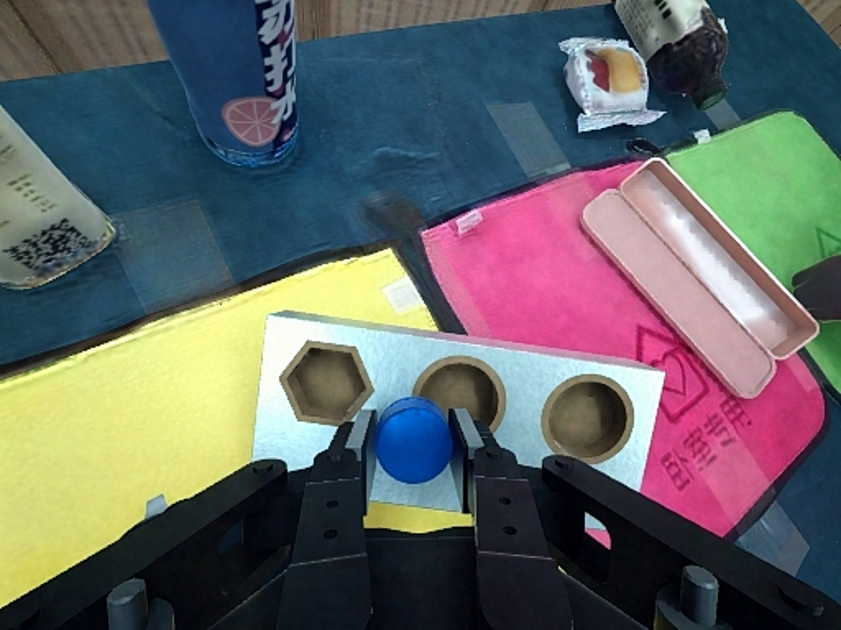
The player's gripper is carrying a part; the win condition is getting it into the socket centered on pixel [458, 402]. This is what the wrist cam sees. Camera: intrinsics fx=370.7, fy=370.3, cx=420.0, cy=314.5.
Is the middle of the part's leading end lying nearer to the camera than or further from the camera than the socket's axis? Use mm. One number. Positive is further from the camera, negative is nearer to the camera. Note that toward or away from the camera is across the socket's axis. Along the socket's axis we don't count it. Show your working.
Leading end at [413, 431], socket at [458, 402]
Gap along the axis ≈ 4.9 mm
Pushed straight in, it lands at [413, 426]
Its miss has a component of 16.4 px further from the camera
Scale that way ≈ 2.25 px/mm
Offset = 16.4 / 2.25 = 7.3 mm
Answer: 7.3
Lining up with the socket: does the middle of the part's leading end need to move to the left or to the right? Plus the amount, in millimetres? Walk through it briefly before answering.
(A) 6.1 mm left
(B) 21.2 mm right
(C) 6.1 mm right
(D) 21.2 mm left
Leading end at [413, 431], socket at [458, 402]
Gap along the axis ≈ 4.9 mm
Pushed straight in, it lands at [413, 426]
Its miss has a component of 49.4 px to the left
Scale that way ≈ 2.33 px/mm
Offset = 49.4 / 2.33 = 21.2 mm
Answer: B
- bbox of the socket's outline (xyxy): [418, 363, 498, 440]
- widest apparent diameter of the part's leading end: 72 px
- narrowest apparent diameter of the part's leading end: 71 px
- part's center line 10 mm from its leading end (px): [413, 440]
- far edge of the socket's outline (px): [465, 440]
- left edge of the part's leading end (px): [377, 438]
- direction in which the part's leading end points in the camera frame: [-0.03, -0.02, 1.00]
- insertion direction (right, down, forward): [-0.02, -0.10, 0.99]
